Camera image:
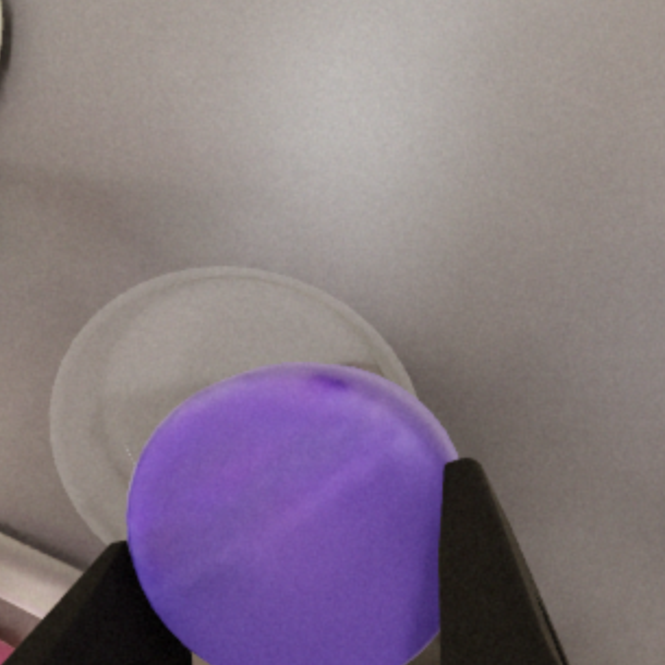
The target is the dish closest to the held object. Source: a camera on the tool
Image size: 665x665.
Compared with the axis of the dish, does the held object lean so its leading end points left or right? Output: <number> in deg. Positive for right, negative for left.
15

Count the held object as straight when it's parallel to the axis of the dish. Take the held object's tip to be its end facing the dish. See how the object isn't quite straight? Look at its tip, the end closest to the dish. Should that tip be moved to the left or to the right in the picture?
Left

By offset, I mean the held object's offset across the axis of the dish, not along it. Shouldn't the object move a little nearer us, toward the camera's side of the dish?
No

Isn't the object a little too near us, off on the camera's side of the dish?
Yes

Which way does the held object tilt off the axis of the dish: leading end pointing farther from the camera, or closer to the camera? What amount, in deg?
farther, 11°

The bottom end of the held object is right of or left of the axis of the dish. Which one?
right

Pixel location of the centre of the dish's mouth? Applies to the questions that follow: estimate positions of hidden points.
(232, 450)

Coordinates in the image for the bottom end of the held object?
(324, 500)

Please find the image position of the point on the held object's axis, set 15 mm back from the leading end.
(291, 536)

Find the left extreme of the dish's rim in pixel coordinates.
(59, 412)

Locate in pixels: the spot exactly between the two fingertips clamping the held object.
(301, 532)

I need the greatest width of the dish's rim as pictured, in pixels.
355 px

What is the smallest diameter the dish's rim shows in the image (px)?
311 px

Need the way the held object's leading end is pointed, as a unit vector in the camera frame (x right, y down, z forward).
[0.26, 0.08, 0.96]

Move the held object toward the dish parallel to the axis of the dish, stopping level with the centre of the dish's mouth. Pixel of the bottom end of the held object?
(328, 433)
